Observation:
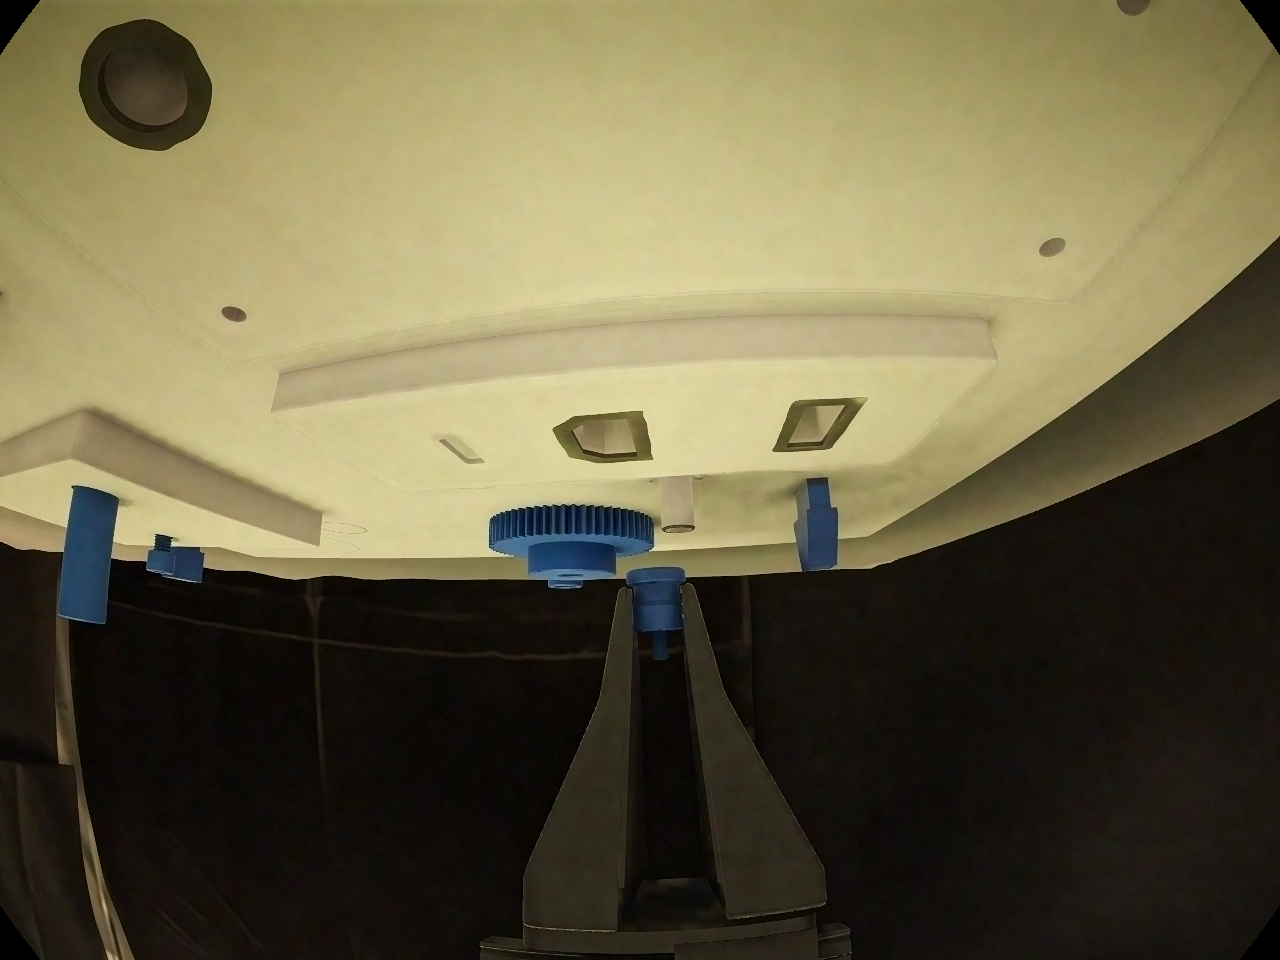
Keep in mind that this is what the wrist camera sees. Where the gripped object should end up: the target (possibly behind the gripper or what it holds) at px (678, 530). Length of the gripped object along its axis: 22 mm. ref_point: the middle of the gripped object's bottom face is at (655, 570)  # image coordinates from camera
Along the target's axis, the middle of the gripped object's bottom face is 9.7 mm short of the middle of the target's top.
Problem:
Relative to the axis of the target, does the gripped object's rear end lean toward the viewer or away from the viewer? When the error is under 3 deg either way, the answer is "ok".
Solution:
ok
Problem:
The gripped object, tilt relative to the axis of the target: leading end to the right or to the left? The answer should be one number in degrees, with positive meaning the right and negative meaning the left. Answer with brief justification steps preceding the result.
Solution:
Leading end at (655, 570)
20 mm back along its center line: (660, 649)
If it were straight, that would be at (658, 649)
The difference has a component of 1.6 px to the right
At about 4.06 px/mm, that's 1.6 / 4.06 = 0.4 mm
Its rear end leans asin(0.4 / 20) = 1° that way, so its leading end points to the left
Final answer: -1
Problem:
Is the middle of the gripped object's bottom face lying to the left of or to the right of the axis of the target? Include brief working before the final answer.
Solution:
Leading end at (655, 570), target at (678, 530)
Gap along the axis ≈ 9.7 mm
Pushed straight on, it lands at (653, 532)
Its miss has a component of 24.8 px to the left
Scale that way ≈ 3.95 px/mm
Offset = 24.8 / 3.95 = 6.3 mm
Final answer: left
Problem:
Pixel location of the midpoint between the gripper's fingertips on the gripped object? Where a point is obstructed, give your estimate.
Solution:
(659, 595)
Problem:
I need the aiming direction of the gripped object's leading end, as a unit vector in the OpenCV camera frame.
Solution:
[-0.05, -0.95, 0.30]
